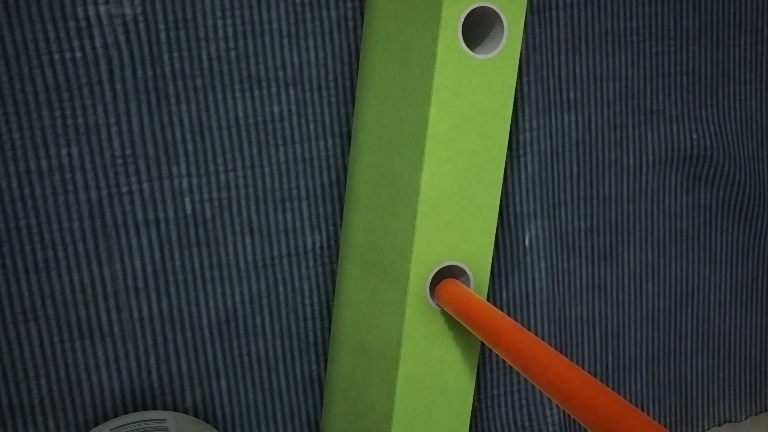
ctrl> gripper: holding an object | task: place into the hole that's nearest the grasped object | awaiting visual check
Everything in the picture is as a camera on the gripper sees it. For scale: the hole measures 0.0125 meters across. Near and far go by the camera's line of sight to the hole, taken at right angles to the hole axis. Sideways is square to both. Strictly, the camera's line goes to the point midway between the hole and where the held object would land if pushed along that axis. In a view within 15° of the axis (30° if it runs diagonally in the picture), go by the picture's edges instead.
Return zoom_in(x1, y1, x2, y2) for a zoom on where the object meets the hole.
zoom_in(400, 210, 510, 320)
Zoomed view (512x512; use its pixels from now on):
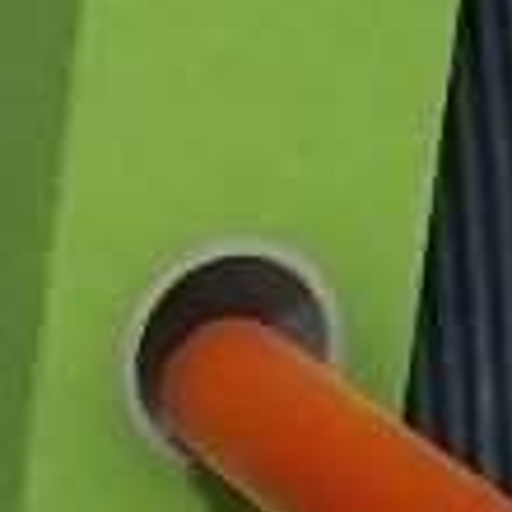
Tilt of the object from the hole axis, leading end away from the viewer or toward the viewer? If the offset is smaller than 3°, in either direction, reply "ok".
Away
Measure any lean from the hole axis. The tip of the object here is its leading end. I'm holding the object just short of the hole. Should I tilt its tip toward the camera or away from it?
Toward the camera.
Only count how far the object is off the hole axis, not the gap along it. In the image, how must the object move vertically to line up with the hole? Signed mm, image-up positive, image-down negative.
+1.6 mm
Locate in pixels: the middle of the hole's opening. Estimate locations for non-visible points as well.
(233, 357)
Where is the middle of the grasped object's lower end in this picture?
(226, 385)
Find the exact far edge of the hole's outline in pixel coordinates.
(311, 405)
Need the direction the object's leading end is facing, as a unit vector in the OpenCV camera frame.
[-0.28, -0.19, 0.94]
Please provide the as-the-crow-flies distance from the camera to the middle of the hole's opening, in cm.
22.1 cm
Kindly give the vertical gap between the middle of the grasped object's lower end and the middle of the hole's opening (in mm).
1.1
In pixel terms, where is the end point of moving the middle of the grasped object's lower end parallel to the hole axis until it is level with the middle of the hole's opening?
(218, 380)
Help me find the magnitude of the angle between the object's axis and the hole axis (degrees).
5
